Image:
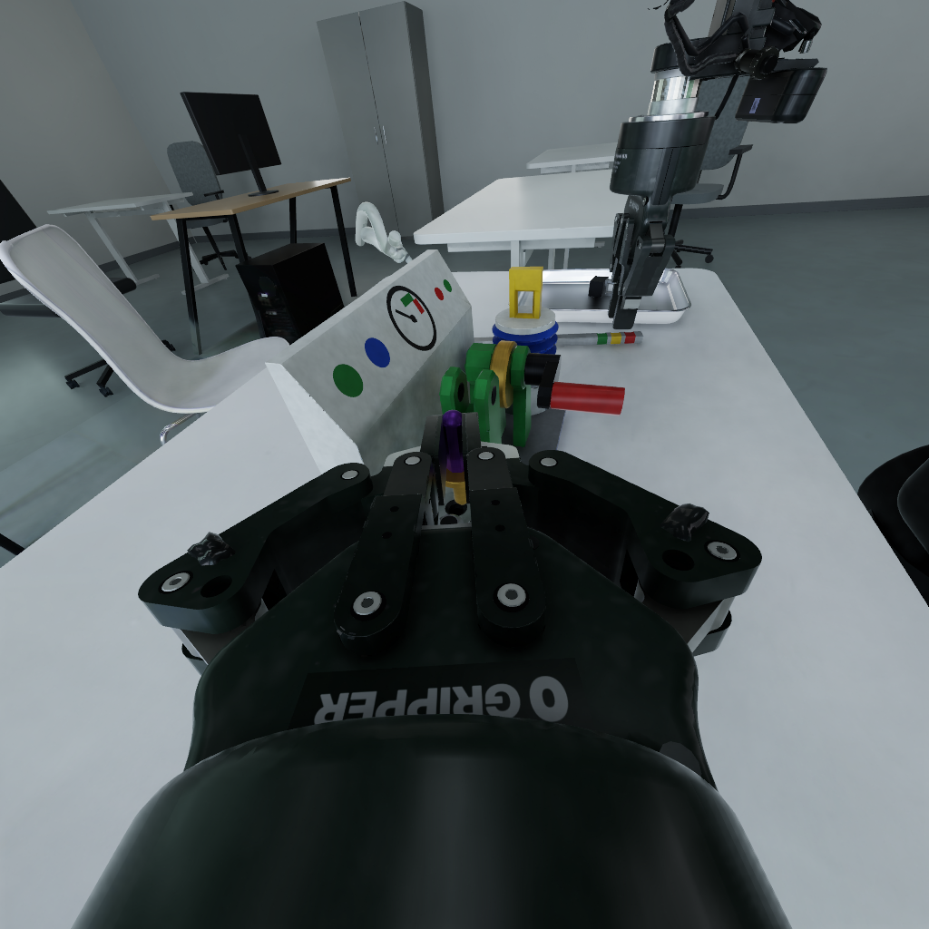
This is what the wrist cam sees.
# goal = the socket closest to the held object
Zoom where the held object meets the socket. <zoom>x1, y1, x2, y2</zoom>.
<zoom>390, 450, 510, 570</zoom>
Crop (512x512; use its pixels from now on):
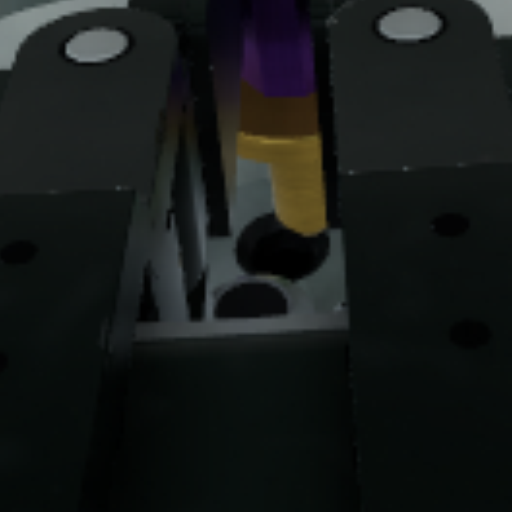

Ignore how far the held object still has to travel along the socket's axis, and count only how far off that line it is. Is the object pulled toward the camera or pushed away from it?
pulled

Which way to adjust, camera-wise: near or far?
Far.
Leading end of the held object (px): (309, 220)
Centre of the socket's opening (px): (282, 246)
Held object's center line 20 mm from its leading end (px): (295, 109)
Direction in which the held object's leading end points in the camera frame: [0.07, 0.71, 0.70]
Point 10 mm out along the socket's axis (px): (273, 195)
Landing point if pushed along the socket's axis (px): (317, 279)
